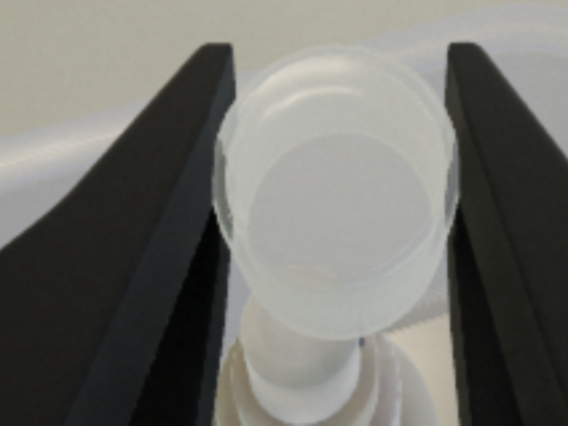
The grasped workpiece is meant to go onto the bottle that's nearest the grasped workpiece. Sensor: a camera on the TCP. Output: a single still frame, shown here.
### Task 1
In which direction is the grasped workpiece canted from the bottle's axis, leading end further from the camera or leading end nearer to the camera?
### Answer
Further
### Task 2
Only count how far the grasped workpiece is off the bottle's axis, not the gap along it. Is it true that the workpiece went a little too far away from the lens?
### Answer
Yes
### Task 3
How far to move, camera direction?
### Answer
1.7 mm toward the camera.
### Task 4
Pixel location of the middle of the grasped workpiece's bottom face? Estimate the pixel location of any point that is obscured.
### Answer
[340, 226]
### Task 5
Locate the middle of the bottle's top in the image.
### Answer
[299, 320]
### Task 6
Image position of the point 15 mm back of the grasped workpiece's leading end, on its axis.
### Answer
[338, 193]
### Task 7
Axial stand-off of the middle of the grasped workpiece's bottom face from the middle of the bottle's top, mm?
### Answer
18.8 mm
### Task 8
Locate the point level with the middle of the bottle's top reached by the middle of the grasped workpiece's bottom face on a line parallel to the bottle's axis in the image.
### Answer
[344, 298]
